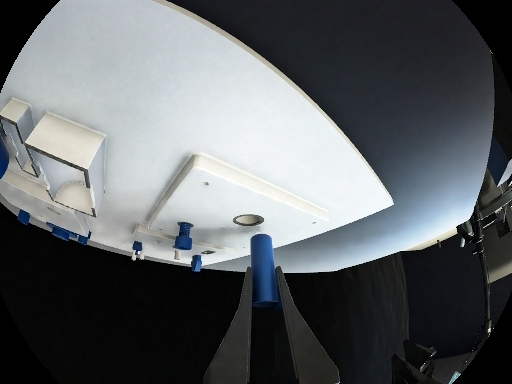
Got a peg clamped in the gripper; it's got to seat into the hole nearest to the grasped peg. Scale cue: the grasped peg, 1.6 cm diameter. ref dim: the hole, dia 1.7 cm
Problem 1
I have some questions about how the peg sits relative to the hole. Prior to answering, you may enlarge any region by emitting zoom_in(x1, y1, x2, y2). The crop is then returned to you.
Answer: zoom_in(190, 200, 340, 350)
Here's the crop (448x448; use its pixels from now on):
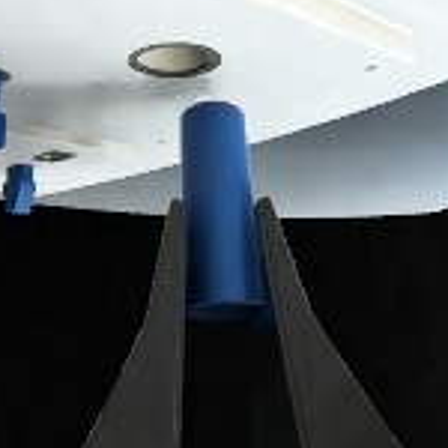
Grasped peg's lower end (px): (212, 118)
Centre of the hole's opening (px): (174, 61)
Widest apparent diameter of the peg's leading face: 65 px
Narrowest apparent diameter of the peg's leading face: 36 px
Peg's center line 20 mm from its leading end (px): (216, 189)
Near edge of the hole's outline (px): (173, 46)
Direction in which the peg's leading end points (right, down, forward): [-0.03, -0.66, 0.75]
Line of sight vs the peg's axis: 56°
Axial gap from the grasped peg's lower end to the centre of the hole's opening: 10.0 mm
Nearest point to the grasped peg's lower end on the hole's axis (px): (175, 102)
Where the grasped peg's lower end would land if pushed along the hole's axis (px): (210, 80)
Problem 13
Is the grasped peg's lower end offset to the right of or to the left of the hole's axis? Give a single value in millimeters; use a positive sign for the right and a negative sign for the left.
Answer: 8.5
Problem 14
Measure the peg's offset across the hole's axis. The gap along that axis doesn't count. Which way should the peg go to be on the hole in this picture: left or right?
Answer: left
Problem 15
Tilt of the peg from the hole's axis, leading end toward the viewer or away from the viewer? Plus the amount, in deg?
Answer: 18° away
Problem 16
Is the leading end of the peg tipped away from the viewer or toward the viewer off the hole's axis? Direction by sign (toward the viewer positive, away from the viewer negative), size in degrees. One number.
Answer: -18
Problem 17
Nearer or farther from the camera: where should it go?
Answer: nearer
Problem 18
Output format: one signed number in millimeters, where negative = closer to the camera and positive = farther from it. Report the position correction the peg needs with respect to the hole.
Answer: -13.8
